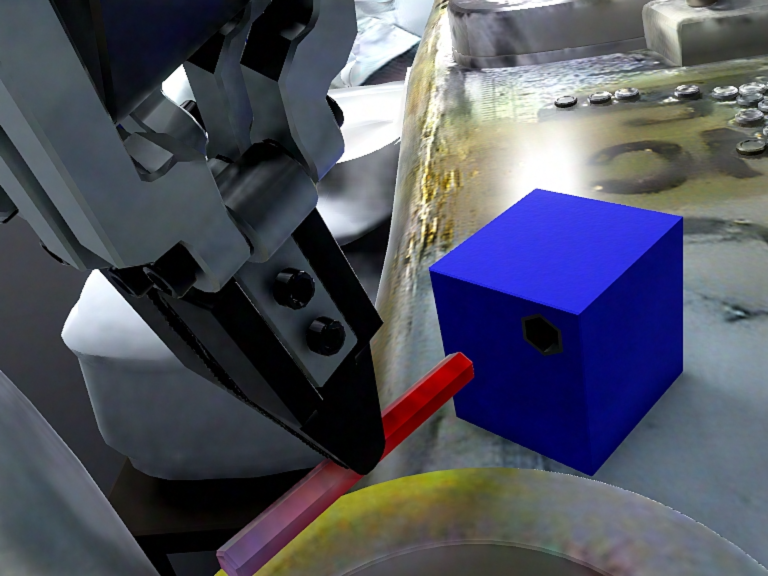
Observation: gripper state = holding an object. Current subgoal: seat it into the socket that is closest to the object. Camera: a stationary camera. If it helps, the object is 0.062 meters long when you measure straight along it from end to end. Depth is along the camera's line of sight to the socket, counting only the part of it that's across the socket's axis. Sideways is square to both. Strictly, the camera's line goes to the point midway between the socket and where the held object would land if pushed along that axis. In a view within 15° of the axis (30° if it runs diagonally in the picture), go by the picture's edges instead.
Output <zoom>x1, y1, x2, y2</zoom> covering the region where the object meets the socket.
<zoom>320, 210, 560, 450</zoom>
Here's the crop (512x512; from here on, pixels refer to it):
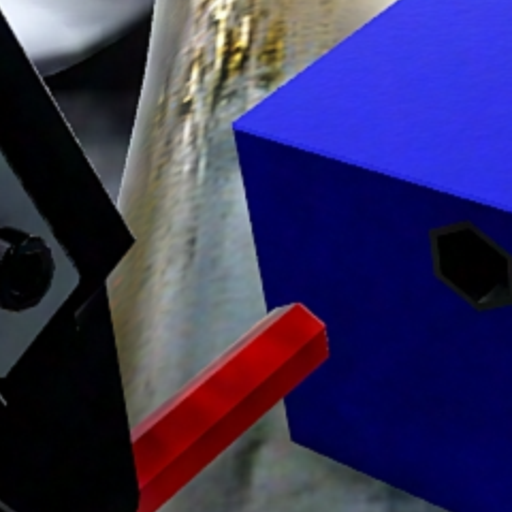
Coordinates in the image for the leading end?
(305, 329)
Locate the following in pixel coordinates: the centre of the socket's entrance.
(473, 266)
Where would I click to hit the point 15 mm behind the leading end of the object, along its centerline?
(205, 415)
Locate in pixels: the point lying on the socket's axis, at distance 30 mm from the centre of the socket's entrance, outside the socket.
(279, 444)
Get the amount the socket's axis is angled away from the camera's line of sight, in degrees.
50°
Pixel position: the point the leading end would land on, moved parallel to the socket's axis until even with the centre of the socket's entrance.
(397, 248)
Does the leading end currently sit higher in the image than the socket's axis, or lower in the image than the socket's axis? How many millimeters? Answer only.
Higher, 6.2 mm
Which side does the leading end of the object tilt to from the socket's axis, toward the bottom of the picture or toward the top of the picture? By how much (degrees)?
0°
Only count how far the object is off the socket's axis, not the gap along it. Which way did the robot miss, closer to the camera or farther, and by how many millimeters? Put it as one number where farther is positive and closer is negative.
+6.8 mm
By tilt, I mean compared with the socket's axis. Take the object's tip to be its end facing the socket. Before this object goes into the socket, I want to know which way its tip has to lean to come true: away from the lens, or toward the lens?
Toward the lens
